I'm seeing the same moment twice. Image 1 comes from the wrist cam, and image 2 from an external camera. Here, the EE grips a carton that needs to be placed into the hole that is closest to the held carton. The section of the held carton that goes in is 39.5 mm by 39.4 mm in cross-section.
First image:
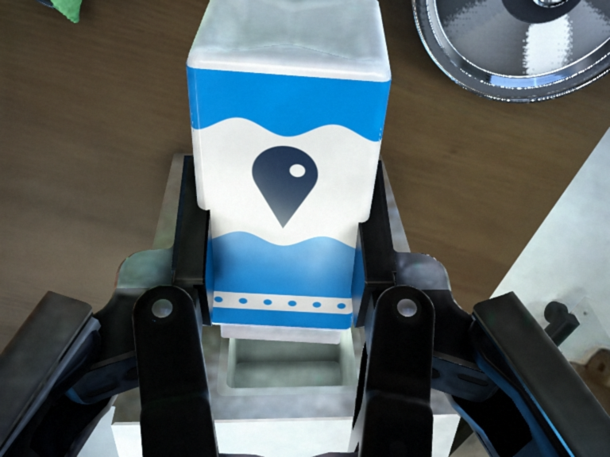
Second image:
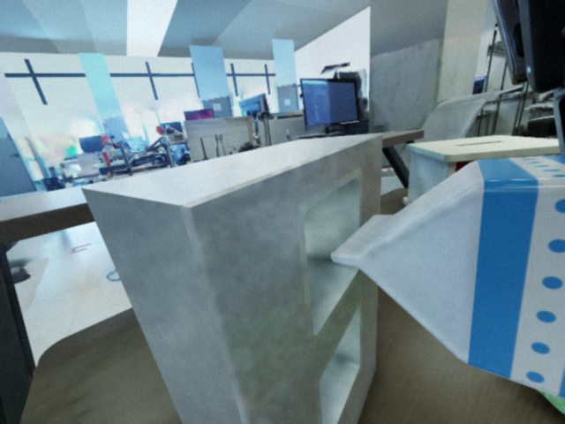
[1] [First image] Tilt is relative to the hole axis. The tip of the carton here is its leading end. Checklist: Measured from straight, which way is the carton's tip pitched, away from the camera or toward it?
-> The tip is pitched 4° away from the camera.

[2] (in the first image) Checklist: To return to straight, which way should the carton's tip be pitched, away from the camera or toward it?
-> The tip should be pitched 4° toward the camera.

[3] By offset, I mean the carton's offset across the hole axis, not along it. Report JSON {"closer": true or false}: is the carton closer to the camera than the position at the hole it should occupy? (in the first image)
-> {"closer": true}

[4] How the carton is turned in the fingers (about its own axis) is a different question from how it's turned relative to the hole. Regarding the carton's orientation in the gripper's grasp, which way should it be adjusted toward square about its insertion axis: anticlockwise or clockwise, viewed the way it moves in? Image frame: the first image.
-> Anticlockwise

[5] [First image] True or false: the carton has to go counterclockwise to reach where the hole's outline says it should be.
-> True.

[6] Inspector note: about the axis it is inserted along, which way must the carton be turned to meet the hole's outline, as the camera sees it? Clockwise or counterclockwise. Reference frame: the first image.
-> counterclockwise

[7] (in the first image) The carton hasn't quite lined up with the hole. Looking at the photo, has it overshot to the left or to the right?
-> It has overshot to the left.
